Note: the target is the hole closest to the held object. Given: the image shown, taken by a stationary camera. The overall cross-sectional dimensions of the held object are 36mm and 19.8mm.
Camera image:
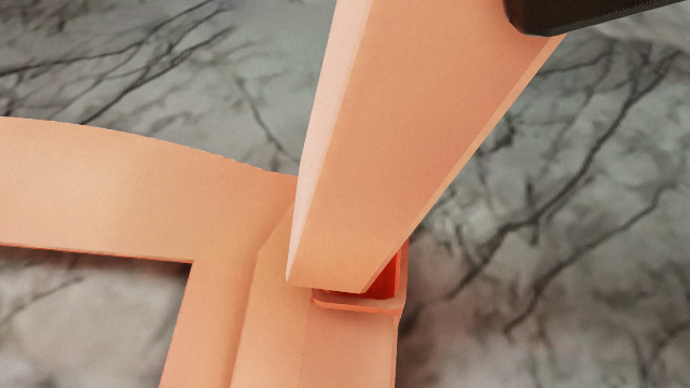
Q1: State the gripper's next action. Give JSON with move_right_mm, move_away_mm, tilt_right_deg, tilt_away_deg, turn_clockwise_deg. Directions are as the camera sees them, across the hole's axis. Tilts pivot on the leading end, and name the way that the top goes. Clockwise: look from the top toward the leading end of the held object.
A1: {"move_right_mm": 8.4, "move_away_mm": 0.2, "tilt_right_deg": -14, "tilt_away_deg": -1, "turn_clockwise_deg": 3}
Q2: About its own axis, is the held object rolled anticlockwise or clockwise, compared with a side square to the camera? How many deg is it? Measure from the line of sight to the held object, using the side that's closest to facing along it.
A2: Anticlockwise, 16 degrees
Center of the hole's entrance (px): [364, 231]
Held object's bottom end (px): [331, 221]
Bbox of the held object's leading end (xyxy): [284, 157, 371, 294]
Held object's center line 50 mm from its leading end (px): [387, 88]
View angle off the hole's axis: 24 degrees
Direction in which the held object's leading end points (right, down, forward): [-0.20, 0.49, 0.85]
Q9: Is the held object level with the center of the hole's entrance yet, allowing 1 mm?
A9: No
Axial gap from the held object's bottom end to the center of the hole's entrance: 7.9 mm
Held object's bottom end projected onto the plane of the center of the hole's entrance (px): [333, 233]
